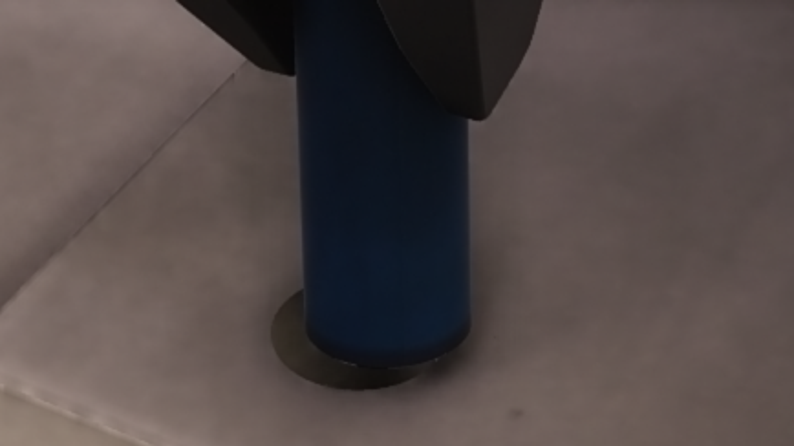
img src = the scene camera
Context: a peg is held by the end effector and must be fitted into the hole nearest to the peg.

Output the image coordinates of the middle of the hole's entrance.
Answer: [359, 331]

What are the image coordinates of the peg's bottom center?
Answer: [388, 326]

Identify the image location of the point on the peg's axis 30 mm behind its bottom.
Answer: [381, 55]

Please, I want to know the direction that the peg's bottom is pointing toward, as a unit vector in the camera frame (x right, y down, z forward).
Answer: [0.07, 0.82, 0.56]

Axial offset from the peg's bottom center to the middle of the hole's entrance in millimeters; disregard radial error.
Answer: 2.1 mm

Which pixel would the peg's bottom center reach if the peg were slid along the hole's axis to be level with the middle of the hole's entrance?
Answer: [388, 342]

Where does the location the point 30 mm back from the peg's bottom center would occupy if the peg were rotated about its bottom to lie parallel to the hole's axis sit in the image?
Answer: [386, 80]

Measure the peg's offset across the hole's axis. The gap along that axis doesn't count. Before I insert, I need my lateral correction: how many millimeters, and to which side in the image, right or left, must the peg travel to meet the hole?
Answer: 2.8 mm, left

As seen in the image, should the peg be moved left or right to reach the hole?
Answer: Left

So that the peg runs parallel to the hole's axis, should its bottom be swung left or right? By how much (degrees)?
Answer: Left, 1°

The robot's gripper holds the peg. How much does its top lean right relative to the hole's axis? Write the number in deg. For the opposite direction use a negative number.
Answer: -1

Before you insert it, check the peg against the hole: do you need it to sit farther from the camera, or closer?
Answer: Farther

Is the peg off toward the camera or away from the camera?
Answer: toward the camera

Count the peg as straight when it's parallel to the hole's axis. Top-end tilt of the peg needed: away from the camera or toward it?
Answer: The top end needs tilting 8° toward the camera.

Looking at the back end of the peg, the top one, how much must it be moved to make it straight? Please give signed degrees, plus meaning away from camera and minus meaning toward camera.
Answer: -8°
